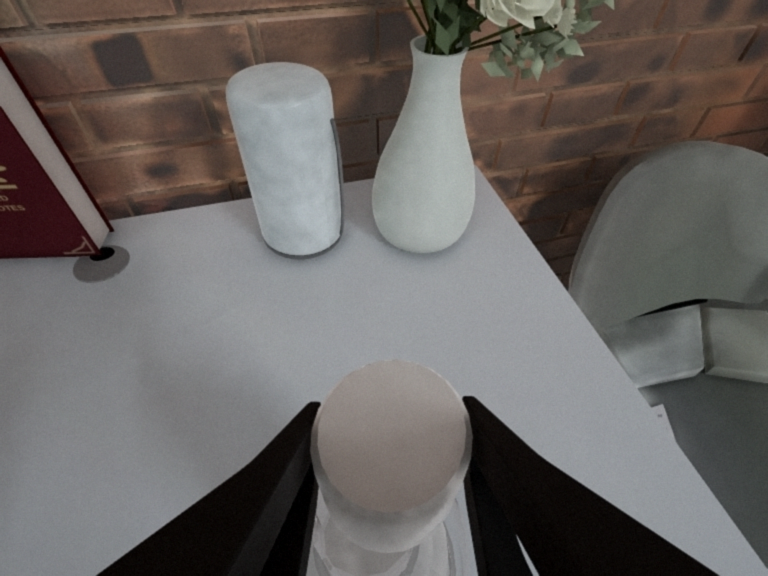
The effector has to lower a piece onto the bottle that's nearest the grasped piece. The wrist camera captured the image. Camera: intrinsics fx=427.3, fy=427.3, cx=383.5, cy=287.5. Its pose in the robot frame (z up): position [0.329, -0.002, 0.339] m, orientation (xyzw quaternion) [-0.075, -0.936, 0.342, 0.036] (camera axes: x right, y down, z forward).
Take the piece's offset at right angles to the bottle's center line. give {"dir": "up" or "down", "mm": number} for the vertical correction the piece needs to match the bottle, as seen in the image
{"dir": "down", "mm": 7}
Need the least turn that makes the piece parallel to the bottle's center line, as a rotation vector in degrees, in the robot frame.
[0, -1, 0]
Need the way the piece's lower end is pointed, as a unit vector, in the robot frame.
[-0.02, 0.00, -1.00]
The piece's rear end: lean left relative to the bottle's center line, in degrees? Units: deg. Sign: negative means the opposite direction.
1.1
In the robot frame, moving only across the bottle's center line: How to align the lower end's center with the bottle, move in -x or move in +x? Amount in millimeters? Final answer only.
+x, 8 mm
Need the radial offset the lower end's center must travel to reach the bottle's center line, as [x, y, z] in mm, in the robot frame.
[7.8, 5.3, 0.0]
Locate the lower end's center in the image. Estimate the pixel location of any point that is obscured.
(390, 471)
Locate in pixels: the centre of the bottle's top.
(365, 518)
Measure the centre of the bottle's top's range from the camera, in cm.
14.5 cm
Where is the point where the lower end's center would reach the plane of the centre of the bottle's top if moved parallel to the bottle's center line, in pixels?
(388, 494)
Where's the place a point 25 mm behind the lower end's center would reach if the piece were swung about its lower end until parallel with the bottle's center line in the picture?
(393, 436)
